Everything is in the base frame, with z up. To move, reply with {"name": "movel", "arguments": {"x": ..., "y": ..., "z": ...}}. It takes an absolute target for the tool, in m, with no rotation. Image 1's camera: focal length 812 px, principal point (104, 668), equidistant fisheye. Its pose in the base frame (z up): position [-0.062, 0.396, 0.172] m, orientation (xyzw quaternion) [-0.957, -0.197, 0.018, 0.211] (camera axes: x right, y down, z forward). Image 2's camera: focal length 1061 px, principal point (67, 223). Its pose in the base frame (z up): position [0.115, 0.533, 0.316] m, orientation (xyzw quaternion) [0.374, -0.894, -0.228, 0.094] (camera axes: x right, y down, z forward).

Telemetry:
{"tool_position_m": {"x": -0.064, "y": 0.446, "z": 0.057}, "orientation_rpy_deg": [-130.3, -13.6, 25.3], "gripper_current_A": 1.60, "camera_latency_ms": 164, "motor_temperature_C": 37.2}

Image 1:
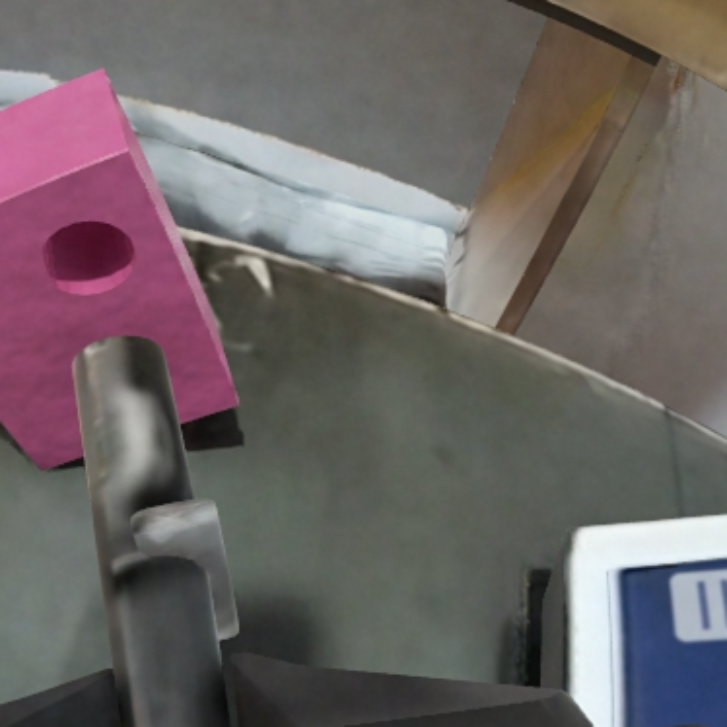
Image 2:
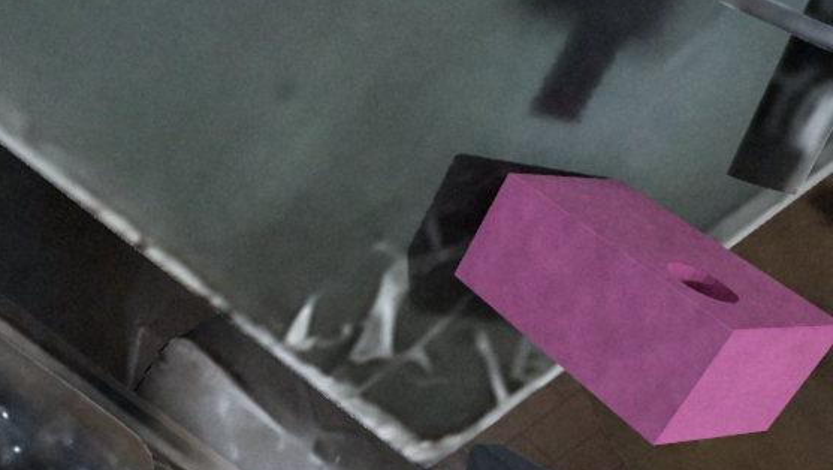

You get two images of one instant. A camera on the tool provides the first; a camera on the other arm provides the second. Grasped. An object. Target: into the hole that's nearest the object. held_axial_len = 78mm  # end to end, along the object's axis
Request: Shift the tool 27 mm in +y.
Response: {"name": "movel", "arguments": {"x": -0.064, "y": 0.473, "z": 0.057}}
